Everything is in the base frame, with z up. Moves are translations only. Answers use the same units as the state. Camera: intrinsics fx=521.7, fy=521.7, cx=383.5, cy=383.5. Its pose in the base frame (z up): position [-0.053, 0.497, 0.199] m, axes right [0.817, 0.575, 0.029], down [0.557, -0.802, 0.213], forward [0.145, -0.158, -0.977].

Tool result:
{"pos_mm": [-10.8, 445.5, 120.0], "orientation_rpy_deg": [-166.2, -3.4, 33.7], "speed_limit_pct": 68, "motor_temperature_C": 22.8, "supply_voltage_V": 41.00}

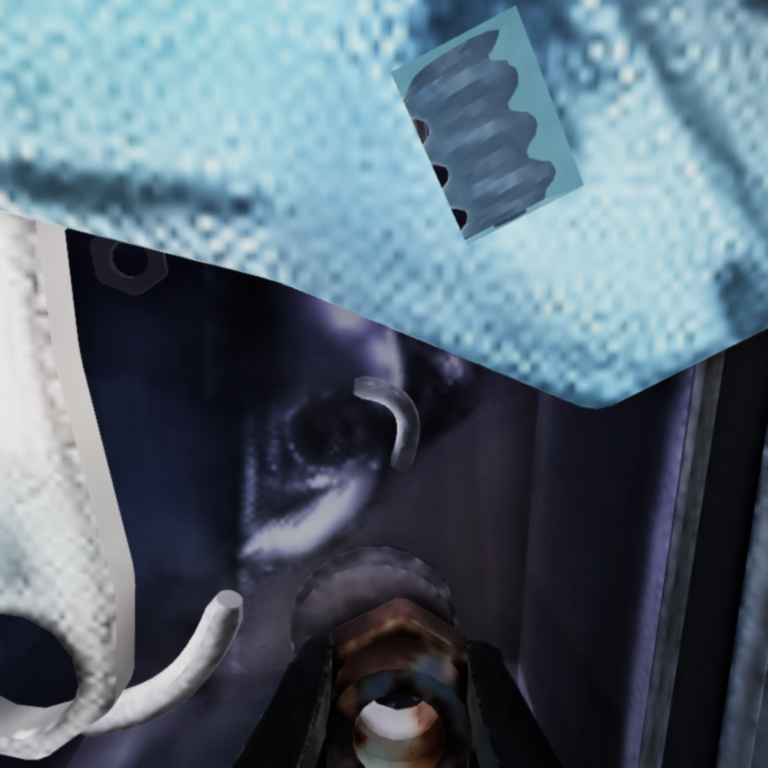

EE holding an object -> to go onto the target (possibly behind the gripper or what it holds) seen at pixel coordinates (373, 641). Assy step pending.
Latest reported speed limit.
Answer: 68%
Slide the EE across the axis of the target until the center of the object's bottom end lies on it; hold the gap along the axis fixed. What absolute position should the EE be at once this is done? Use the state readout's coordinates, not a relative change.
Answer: [-16.5, 446.0, 120.0]
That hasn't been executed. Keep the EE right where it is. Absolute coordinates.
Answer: [-10.8, 445.5, 120.0]
